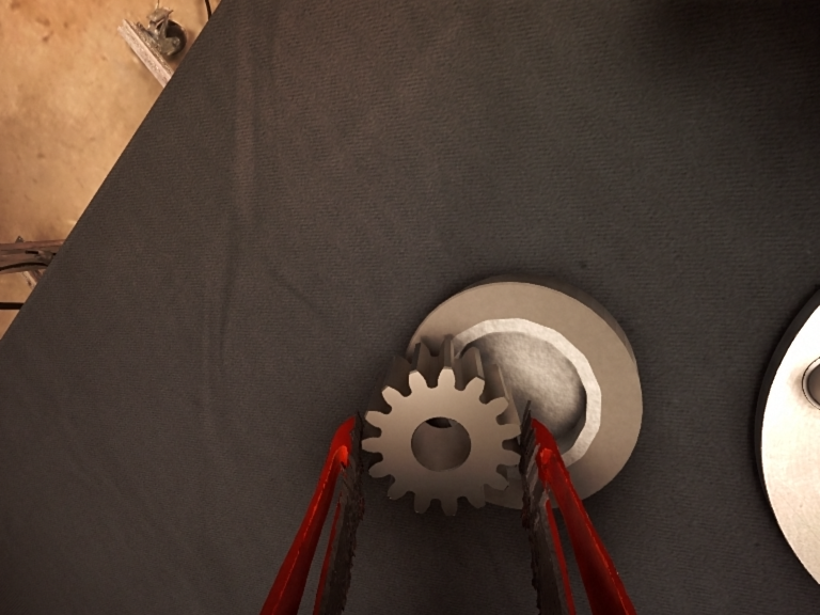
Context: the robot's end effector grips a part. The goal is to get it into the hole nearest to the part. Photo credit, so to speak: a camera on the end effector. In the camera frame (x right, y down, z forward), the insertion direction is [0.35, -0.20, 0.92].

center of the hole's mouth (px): (511, 400)
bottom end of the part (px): (442, 405)
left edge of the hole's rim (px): (442, 391)
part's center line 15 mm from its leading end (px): (441, 426)
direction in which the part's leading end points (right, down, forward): [0.07, -0.22, 0.97]
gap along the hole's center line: 7 mm
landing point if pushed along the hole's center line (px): (448, 397)
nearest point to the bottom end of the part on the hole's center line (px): (507, 409)
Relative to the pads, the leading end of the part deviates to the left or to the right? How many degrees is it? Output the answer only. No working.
1° right
